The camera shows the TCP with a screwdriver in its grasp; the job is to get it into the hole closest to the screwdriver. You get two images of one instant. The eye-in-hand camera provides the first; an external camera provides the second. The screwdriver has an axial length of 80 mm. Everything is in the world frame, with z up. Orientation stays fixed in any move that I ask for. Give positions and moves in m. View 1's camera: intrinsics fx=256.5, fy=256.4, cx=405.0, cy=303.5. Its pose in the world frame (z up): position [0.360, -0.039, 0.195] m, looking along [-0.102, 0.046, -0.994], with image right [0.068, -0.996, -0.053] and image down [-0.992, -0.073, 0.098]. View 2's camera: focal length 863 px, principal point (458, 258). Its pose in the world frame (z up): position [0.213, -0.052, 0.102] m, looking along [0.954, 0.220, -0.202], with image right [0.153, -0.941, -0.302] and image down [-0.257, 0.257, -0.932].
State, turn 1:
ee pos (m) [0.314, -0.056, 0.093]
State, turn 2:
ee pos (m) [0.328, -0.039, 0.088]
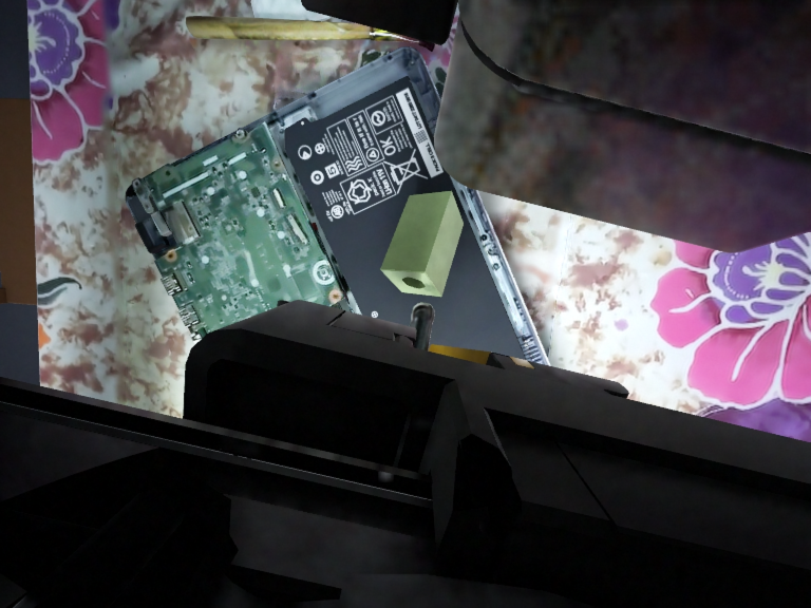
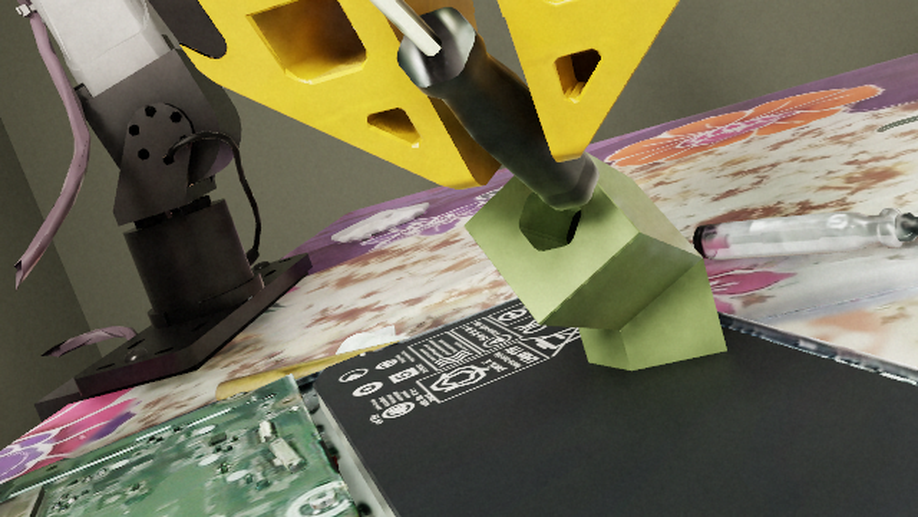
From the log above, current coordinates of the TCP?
[0.328, -0.039, 0.088]
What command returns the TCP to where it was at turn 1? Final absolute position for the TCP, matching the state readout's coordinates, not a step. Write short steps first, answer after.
Now at [0.328, -0.039, 0.088]
Move by [-0.014, -0.017, 0.005]
x: 0.328 - 0.014 = 0.314
y: -0.039 - 0.017 = -0.056
z: 0.088 + 0.005 = 0.093
Answer: [0.314, -0.056, 0.093]
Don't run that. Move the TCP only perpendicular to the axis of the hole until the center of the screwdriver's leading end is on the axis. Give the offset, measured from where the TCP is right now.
[0.001, 0.008, -0.002]
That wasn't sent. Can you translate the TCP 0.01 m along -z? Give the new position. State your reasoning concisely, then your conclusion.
Now at [0.328, -0.039, 0.088]
Move by [0.000, 0.000, -0.010]
x: 0.328 + 0.000 = 0.328
y: -0.039 + 0.000 = -0.039
z: 0.088 - 0.010 = 0.078
Answer: [0.328, -0.039, 0.078]
